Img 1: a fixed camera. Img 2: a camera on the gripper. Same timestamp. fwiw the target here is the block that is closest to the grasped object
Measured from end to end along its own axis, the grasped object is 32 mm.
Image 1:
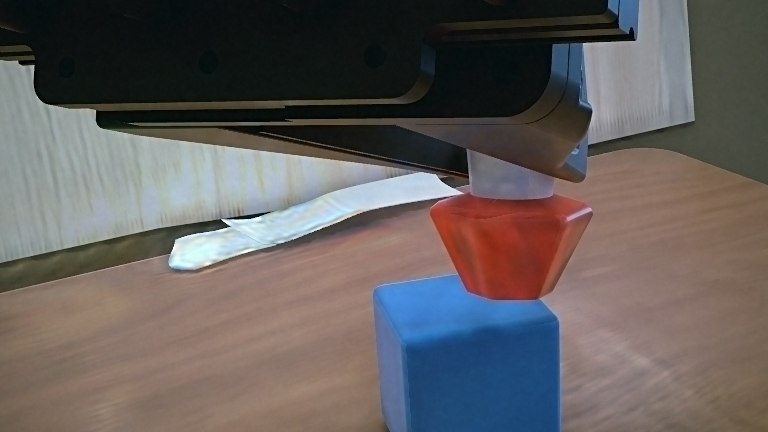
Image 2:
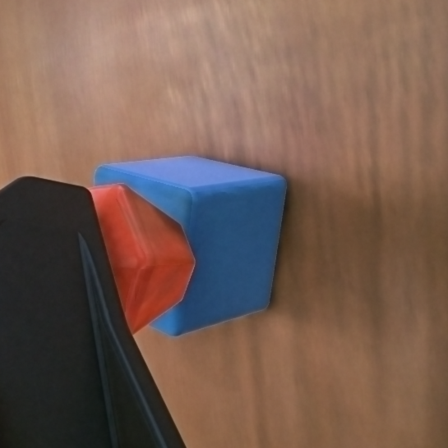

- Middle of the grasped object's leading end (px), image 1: [509, 292]
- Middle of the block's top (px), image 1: [461, 299]
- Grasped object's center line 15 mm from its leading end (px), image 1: [511, 209]
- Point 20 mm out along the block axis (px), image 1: [457, 203]
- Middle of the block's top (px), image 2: [131, 248]
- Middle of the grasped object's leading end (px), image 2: [168, 262]
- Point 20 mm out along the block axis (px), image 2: [54, 263]
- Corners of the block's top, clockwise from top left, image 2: [91, 162], [191, 191], [175, 342], [82, 295]
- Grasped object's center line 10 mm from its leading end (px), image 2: [122, 262]
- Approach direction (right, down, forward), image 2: [0.78, -0.11, 0.61]
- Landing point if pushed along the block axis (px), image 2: [200, 255]
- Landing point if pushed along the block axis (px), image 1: [510, 335]

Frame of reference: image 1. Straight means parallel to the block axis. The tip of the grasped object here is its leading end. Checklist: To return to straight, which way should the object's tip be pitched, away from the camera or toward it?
The tip should be pitched 11.7° away from the camera.

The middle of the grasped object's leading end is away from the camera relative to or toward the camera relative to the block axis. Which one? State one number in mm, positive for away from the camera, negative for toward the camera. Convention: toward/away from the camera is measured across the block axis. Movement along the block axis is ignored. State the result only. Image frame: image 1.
-16.3

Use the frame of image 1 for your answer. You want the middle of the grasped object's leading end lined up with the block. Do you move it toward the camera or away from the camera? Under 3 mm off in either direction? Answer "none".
Away

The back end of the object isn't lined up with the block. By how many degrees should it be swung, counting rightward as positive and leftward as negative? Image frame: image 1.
-3.1°

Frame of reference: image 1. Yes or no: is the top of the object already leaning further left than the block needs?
no

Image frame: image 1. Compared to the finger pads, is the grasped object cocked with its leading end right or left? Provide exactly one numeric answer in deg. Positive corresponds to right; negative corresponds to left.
-2.3

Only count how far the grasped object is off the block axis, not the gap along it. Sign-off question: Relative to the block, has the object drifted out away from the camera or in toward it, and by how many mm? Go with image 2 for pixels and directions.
In toward the camera, 18.1 mm

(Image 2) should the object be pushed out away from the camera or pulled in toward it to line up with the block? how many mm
pushed out away from the camera, 18.1 mm
